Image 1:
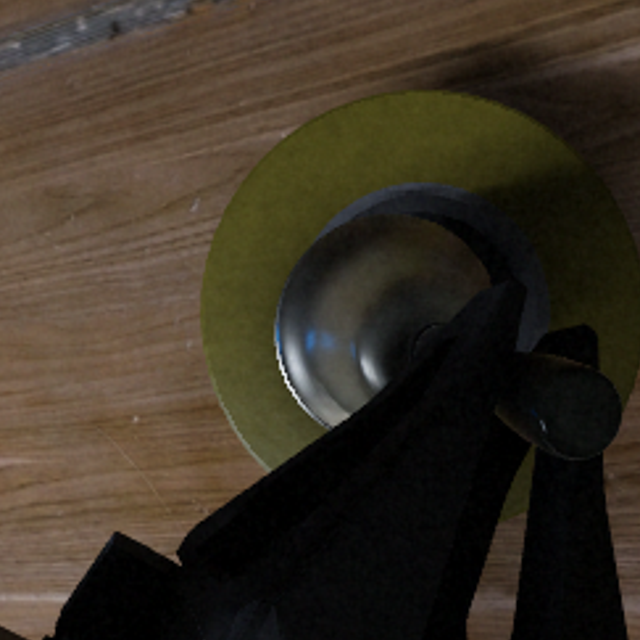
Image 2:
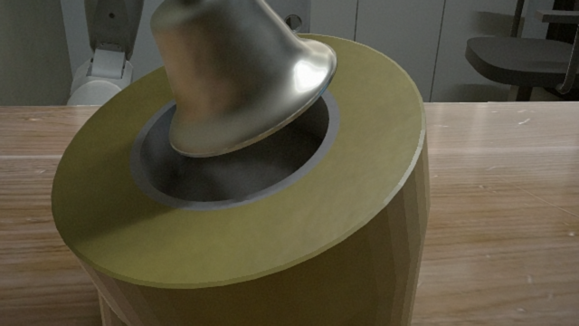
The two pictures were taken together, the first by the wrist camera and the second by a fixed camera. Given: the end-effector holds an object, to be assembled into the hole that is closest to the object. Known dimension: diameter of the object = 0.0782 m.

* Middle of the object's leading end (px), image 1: (391, 330)
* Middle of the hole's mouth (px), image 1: (421, 309)
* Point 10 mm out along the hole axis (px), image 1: (421, 308)
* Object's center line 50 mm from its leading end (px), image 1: (432, 348)
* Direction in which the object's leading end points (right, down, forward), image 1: [-0.20, -0.07, 0.98]
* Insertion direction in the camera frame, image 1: [0.03, 0.04, 1.00]
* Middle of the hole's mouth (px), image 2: (233, 131)
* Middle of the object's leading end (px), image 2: (252, 97)
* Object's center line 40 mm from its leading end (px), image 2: (204, 13)
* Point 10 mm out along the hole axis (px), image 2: (226, 112)
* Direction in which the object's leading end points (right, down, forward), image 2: [0.42, 0.75, 0.51]
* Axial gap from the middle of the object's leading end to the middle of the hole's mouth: 10 mm
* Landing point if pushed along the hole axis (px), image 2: (258, 116)
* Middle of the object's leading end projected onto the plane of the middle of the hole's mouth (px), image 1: (391, 330)
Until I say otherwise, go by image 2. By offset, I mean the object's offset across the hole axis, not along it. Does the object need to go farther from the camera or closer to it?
Closer to the camera, by 5 mm.
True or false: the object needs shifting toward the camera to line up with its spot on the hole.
True
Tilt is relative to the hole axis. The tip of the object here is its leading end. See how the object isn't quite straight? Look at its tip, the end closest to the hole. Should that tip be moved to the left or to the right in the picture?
Left
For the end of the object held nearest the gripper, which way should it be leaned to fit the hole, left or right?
right
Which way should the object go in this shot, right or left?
It should go left.
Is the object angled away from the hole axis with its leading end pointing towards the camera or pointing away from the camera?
Towards
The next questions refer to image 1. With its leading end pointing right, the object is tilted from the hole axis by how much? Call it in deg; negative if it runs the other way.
-13
